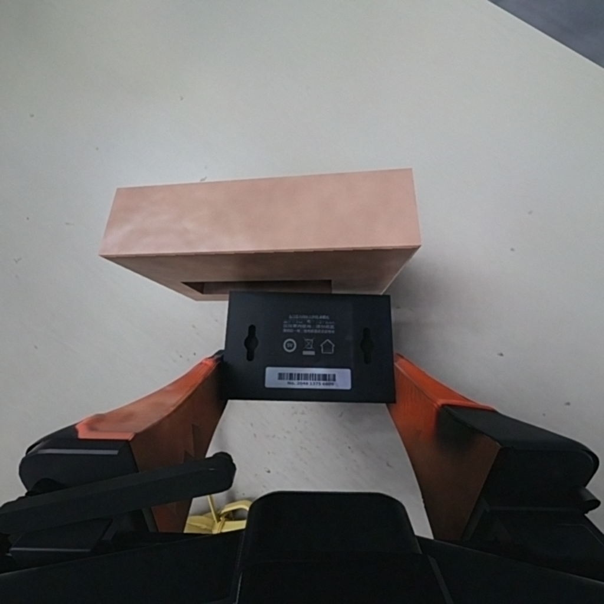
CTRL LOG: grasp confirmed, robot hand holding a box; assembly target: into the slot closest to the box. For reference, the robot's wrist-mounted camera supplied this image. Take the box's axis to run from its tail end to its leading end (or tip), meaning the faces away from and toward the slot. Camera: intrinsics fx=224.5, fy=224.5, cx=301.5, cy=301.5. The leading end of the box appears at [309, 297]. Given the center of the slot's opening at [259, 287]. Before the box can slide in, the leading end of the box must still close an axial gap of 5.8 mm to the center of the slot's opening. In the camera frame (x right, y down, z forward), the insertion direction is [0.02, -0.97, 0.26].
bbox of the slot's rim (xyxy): [179, 279, 332, 294]
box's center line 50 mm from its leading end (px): [307, 392]
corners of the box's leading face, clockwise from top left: [229, 290], [390, 294], [375, 303], [240, 299]
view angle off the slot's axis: 72°
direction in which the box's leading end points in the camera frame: [0.02, -0.98, 0.19]
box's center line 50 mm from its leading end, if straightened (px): [307, 393]
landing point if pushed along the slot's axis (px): [309, 287]
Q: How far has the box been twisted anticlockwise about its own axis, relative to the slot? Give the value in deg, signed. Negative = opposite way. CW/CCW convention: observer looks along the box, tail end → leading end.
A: -7
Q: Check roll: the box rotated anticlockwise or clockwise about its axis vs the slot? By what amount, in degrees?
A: clockwise, 7°
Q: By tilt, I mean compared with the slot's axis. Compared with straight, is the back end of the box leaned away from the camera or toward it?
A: Away from the camera
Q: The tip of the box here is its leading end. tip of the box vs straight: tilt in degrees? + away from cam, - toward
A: -4°
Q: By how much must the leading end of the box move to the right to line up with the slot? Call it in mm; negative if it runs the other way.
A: -28
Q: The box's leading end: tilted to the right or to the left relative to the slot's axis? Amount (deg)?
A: 0°
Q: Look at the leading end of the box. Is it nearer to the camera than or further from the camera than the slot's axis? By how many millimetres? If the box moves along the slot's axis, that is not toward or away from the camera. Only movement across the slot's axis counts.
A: nearer, 5 mm
